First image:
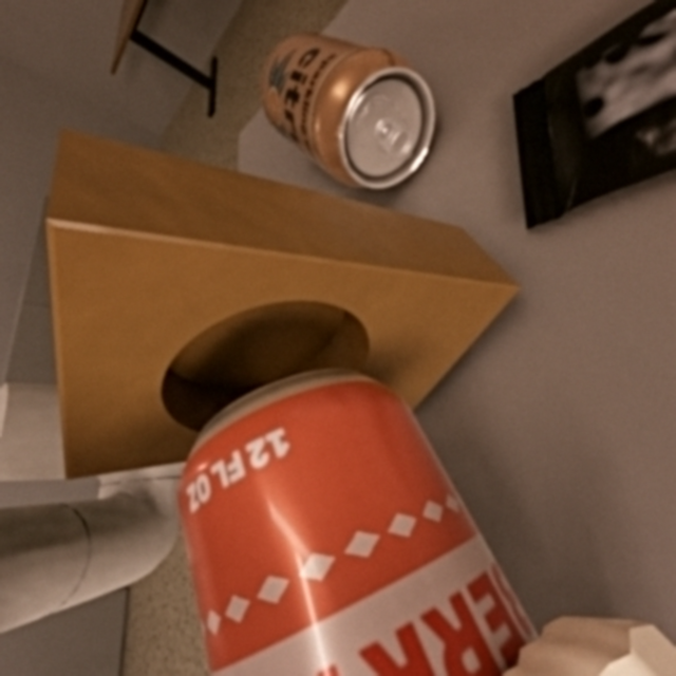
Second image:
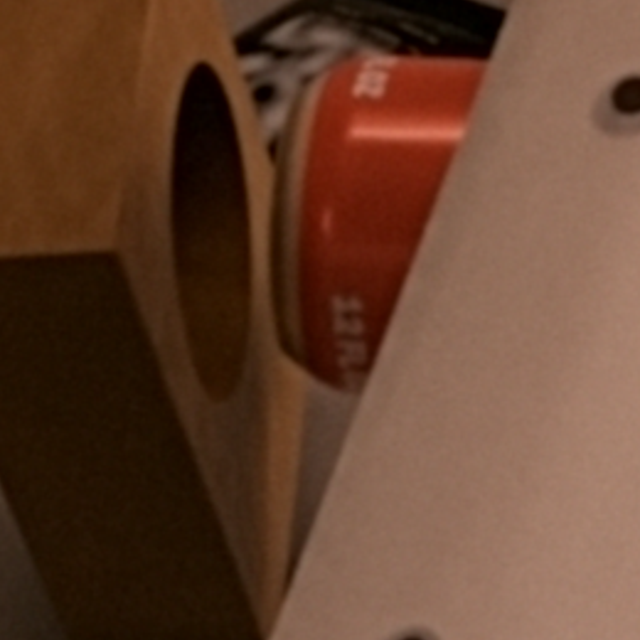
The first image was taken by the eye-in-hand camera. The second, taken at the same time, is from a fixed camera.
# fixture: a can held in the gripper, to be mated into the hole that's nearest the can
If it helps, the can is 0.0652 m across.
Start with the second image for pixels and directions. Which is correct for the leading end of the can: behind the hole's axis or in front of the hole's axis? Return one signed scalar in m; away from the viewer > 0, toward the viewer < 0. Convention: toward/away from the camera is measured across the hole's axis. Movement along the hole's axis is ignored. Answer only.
+0.0001

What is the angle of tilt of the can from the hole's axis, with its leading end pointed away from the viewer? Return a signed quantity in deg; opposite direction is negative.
-1
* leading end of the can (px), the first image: (288, 420)
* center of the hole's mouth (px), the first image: (274, 378)
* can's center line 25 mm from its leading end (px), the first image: (319, 504)
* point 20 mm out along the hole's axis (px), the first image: (292, 432)
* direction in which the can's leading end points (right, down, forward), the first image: [-0.39, -0.77, 0.50]
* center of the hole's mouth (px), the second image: (213, 232)
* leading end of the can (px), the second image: (295, 221)
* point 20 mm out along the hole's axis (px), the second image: (314, 226)
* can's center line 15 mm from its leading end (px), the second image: (371, 226)
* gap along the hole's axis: 0.0163 m
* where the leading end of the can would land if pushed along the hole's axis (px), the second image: (212, 226)
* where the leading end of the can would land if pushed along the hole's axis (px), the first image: (273, 376)
